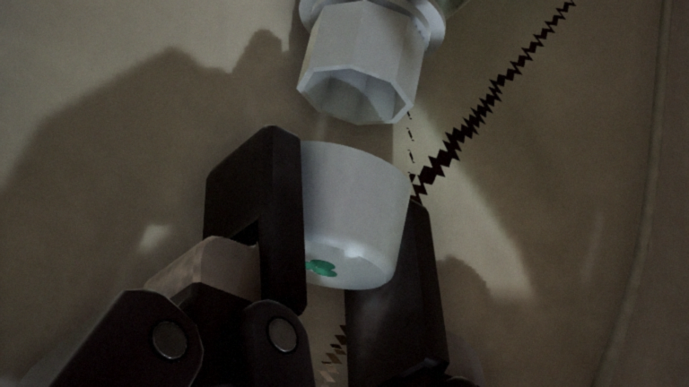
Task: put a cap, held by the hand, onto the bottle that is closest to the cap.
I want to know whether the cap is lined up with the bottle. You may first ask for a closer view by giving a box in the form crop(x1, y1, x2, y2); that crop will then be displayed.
crop(210, 0, 490, 280)
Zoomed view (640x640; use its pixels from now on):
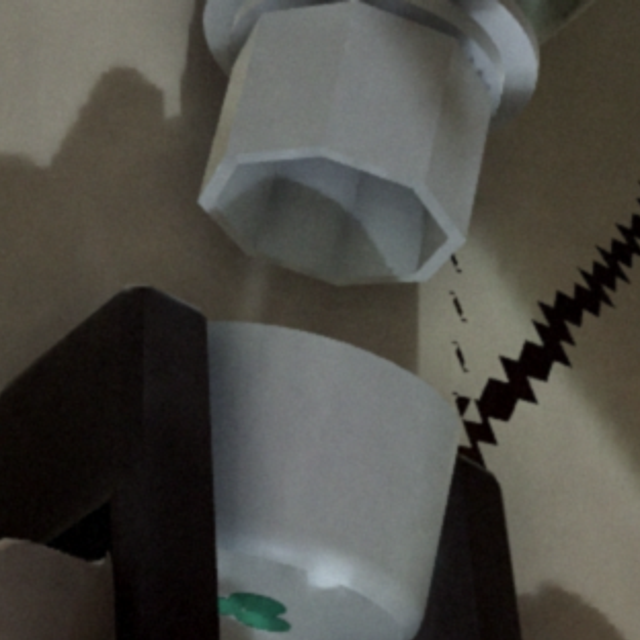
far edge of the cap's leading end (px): (278, 464)
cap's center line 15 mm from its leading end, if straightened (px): (255, 562)
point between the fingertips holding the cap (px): (265, 438)
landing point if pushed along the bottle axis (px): (332, 236)

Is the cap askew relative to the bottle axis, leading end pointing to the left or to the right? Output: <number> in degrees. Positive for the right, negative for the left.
0.5
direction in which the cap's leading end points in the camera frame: [0.21, -0.90, 0.38]
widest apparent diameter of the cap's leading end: 340 px
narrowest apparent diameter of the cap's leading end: 136 px
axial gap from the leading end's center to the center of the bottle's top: 17 mm
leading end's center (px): (292, 404)
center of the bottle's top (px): (328, 221)

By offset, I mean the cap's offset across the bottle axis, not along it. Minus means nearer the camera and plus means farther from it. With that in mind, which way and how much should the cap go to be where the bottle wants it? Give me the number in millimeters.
-2 mm
